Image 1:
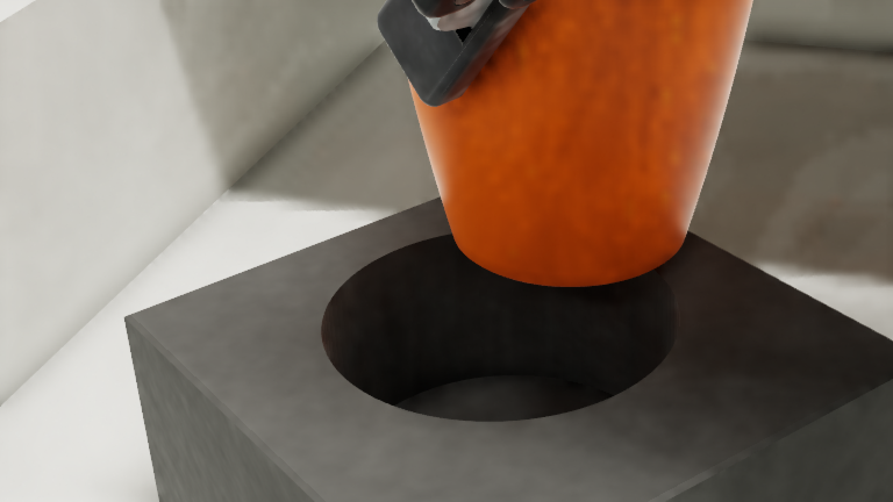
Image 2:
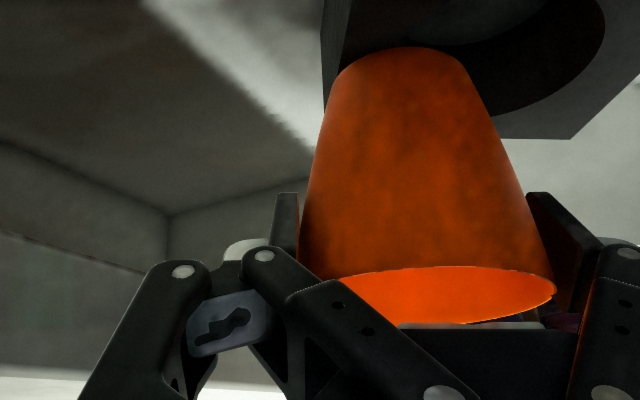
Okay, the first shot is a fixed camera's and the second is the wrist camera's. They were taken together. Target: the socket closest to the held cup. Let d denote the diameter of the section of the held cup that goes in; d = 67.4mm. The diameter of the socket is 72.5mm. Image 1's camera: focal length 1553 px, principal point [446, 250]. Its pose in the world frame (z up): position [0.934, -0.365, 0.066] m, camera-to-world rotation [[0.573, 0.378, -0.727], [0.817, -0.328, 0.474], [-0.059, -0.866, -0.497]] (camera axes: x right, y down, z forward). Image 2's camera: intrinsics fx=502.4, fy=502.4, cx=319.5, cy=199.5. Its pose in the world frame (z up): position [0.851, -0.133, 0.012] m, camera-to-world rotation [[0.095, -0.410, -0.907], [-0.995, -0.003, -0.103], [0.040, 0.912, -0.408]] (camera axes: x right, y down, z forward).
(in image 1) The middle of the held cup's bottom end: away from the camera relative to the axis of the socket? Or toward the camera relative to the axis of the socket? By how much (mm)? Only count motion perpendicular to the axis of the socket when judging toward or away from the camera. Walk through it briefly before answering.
Image 1: leading end at [568, 230], socket at [499, 315]
Image 2: leading end at [398, 92], socket at [490, 63]
Let g be the gap along the axis, d the offset away from image 1's camera, and s the offset to the right in image 1
s ≈ 15.1 mm
In image 1 it looks 17.7 mm out along the axis: 0.85 g + 0.53 d - 0.02 s = 17.7
In image 2 it looks -33.2 mm across the axis (right is positive): -0.92 d - 0.39 s = -33.2
Solving: g = 2.7 mm, d = 29.7 mm
So: Away, 29.7 mm
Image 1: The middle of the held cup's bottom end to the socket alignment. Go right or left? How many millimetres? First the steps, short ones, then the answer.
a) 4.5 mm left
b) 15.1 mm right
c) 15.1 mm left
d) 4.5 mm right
Leading end at [568, 230], socket at [499, 315]
Gap along the axis ≈ 2.5 mm
Pushed straight in, it lands at [568, 240]
Its miss has a component of 71.7 px right
Scale that way ≈ 4.75 px/mm
Offset = 71.7 / 4.75 = 15.1 mm
So: c
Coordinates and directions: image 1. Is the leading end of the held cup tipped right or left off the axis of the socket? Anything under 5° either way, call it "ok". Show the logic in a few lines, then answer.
Leading end at [568, 230]
50 mm back along its center line: [570, 14]
If it were straight, that would be at [563, 14]
The difference has a component of 7.1 px right
At about 4.96 px/mm, that's 7.1 / 4.96 = 1.4 mm
Its rear end leans asin(1.4 / 50) = 2° that way, so its leading end points left
So: ok
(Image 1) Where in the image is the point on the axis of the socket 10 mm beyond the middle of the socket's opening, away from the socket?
[497, 273]
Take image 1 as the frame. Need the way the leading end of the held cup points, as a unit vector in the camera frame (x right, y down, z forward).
[0.03, 0.87, 0.49]
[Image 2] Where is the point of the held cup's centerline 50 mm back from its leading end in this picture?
[410, 216]
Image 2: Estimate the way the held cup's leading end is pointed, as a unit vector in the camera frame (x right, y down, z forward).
[-0.01, -0.91, 0.42]
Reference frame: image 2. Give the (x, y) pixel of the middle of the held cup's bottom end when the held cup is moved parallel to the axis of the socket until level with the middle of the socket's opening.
[397, 86]
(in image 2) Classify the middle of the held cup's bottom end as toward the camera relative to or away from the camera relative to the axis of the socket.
Away
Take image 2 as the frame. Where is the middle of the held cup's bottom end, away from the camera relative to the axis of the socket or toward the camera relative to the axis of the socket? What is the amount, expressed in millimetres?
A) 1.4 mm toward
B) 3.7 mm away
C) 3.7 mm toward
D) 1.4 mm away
D
